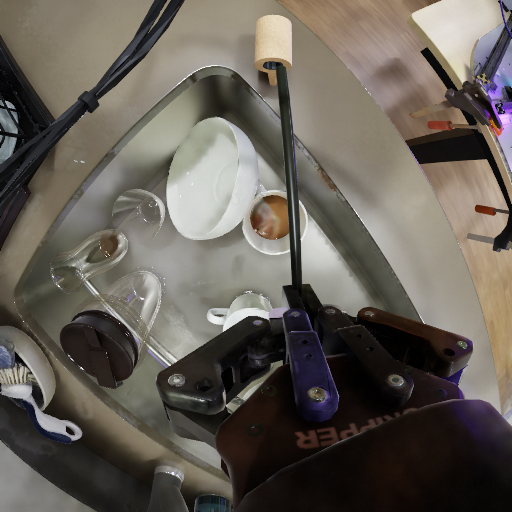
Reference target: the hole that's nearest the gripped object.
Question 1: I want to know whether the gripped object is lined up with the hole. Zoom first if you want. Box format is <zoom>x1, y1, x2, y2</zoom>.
<zoom>230, 30, 330, 130</zoom>
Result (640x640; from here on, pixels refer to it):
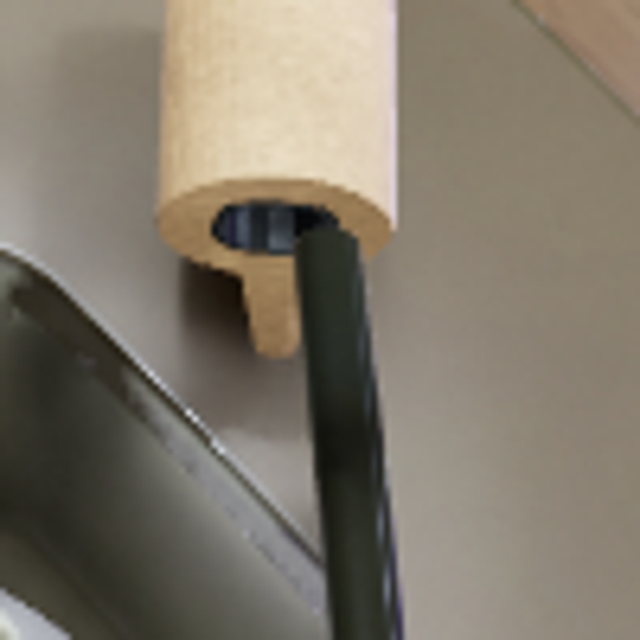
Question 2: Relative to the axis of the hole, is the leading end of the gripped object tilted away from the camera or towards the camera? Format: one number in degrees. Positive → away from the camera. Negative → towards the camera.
13
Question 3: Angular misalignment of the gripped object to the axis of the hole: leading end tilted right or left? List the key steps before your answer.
Leading end at (325, 243)
50 mm back along its center line: (363, 601)
If it were straight, that would be at (317, 638)
The difference has a component of 42.2 px right
At about 9.41 px/mm, that's 42.2 / 9.41 = 4.5 mm
Its tail end leans asin(4.5 / 50) = 5° that way, so its leading end points left
Final answer: left
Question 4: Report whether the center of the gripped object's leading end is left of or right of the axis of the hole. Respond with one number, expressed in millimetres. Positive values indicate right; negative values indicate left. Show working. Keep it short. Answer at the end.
Leading end at (325, 243), hole at (275, 228)
Gap along the axis ≈ 7.0 mm
Pushed straight in, it lands at (325, 194)
Its miss has a component of 49.8 px right
Scale that way ≈ 8.51 px/mm
Offset = 49.8 / 8.51 = 5.9 mm
Final answer: 5.9
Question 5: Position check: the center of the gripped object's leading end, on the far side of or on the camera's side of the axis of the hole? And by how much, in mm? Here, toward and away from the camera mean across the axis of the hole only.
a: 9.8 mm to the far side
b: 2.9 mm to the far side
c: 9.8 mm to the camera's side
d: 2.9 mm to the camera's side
c
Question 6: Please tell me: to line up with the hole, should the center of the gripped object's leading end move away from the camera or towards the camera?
away
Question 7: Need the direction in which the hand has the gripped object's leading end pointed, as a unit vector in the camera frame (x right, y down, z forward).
[-0.04, -1.00, 0.00]
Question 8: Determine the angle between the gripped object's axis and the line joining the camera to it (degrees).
50
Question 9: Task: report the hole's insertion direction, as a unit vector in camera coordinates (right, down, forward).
[0.03, -0.97, -0.23]
